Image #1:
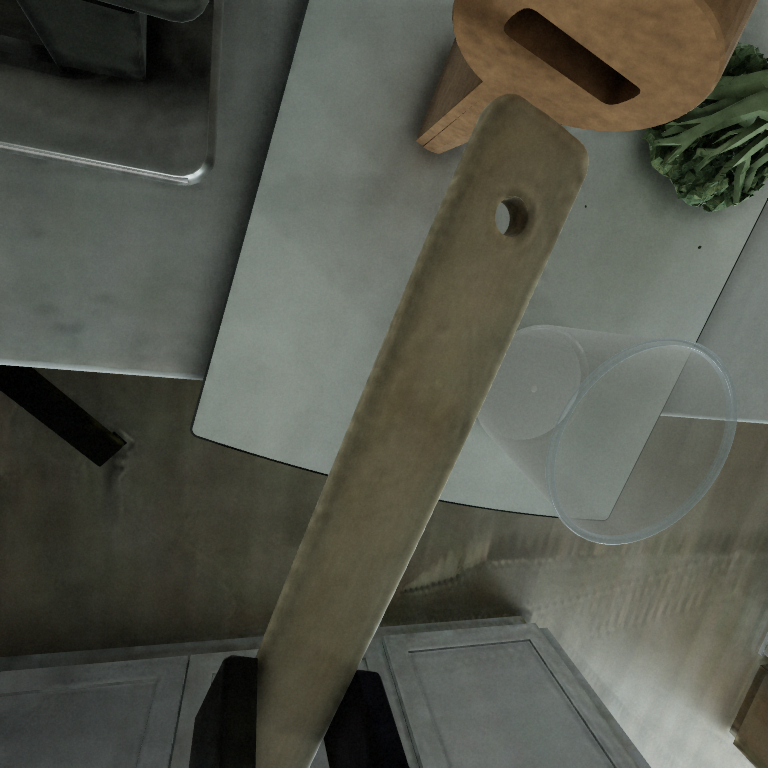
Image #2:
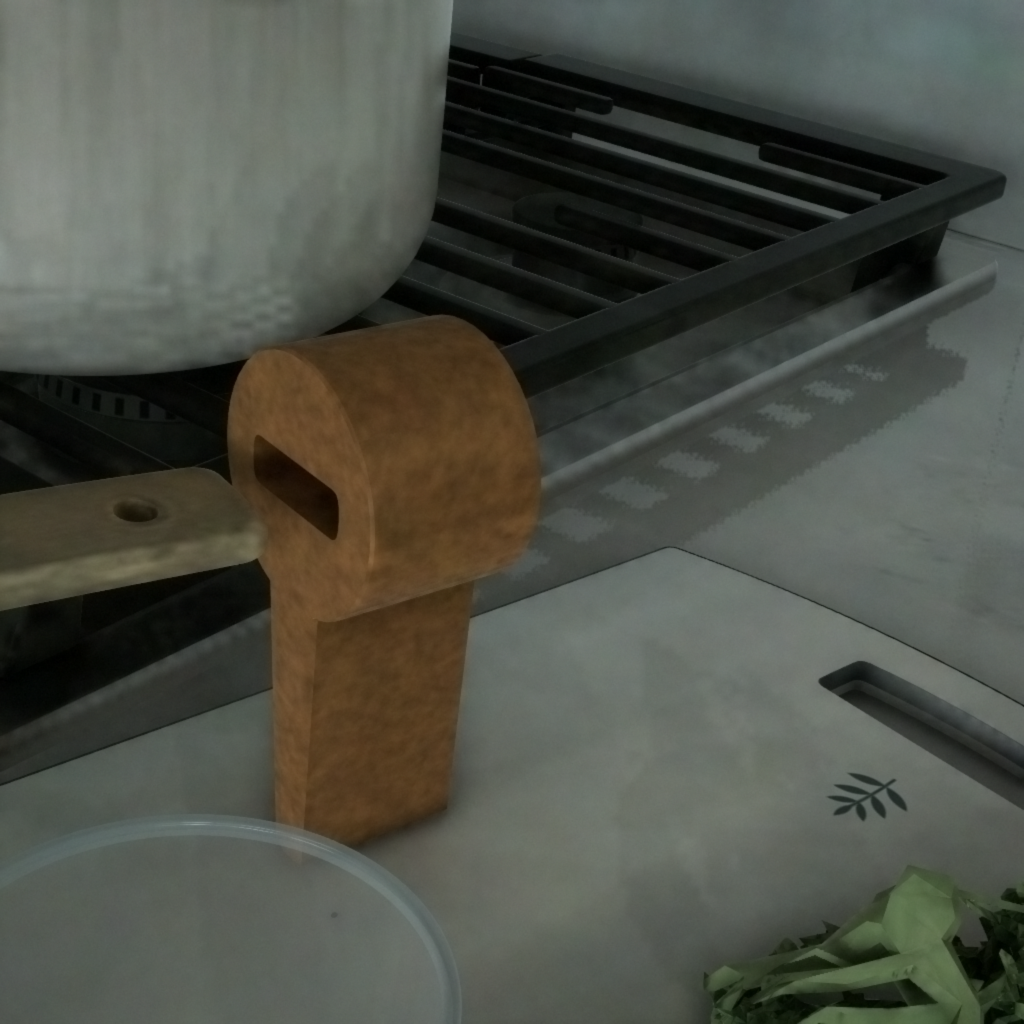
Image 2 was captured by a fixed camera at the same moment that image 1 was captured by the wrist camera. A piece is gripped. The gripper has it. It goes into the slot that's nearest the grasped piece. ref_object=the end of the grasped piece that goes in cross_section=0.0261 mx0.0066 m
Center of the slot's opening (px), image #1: (572, 61)
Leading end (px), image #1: (546, 120)
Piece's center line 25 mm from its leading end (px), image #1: (492, 240)
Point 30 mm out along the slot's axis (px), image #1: (505, 216)
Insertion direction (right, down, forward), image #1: [0.37, -0.91, -0.18]
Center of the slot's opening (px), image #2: (294, 486)
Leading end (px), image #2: (245, 509)
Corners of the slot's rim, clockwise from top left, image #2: (253, 430), (339, 495), (337, 545), (253, 478)
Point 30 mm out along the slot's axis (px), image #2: (137, 524)
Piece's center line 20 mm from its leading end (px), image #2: (136, 527)
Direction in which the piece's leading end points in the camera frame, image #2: [0.81, -0.16, 0.56]
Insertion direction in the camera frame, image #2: [0.79, -0.22, 0.57]
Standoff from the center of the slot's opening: 10 mm
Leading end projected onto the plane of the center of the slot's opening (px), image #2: (296, 496)
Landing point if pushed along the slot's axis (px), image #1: (569, 66)
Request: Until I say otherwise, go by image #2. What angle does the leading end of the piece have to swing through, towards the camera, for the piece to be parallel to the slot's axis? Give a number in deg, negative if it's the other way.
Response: 0
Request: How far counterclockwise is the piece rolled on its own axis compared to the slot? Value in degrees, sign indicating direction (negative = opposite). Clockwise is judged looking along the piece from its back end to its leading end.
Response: -3
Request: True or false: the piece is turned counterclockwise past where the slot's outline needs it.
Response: False
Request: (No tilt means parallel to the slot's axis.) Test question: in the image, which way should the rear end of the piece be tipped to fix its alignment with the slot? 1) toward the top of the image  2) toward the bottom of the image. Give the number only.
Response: 2
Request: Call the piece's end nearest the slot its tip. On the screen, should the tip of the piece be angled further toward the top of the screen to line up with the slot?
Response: Yes
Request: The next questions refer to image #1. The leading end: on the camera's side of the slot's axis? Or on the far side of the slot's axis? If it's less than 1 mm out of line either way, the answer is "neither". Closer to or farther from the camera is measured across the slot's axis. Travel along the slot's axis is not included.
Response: Far side
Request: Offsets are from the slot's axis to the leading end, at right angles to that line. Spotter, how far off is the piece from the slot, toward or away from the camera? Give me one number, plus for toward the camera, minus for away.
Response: -2 mm
